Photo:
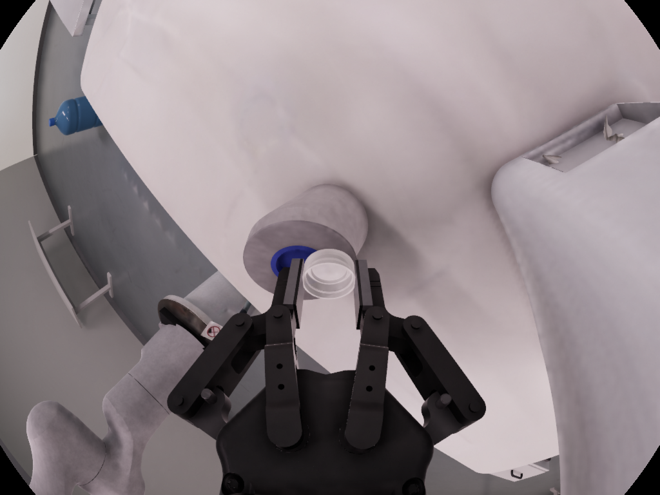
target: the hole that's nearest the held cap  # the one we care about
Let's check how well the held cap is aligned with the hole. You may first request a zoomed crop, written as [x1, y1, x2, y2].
[260, 160, 420, 320]
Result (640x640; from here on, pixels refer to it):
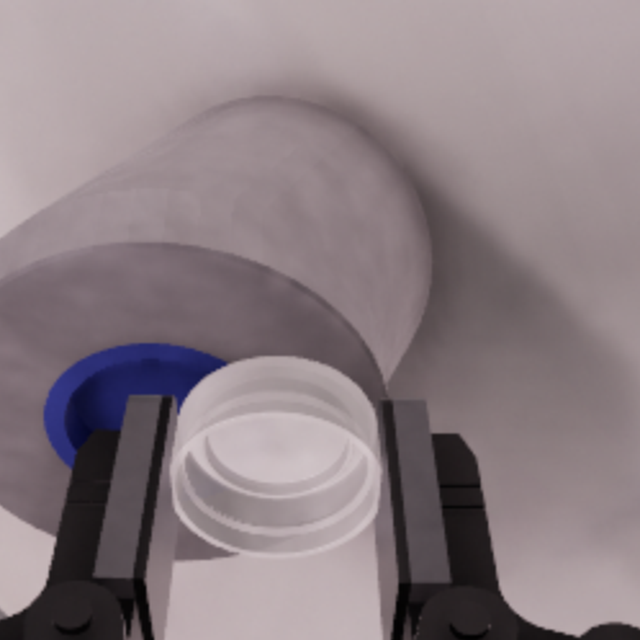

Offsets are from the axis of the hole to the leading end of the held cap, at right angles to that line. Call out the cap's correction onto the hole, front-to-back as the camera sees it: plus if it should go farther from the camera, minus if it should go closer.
+12 mm

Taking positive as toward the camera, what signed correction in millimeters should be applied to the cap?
-12 mm

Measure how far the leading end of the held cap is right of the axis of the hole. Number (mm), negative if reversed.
19

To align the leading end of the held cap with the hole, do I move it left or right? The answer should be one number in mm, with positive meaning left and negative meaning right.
19

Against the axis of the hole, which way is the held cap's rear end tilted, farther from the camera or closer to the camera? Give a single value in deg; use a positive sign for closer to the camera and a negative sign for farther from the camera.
3

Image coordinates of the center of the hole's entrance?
[158, 428]

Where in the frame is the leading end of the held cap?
[277, 429]

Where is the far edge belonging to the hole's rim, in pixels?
[159, 489]

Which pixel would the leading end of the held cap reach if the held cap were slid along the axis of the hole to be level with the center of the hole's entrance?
[276, 384]
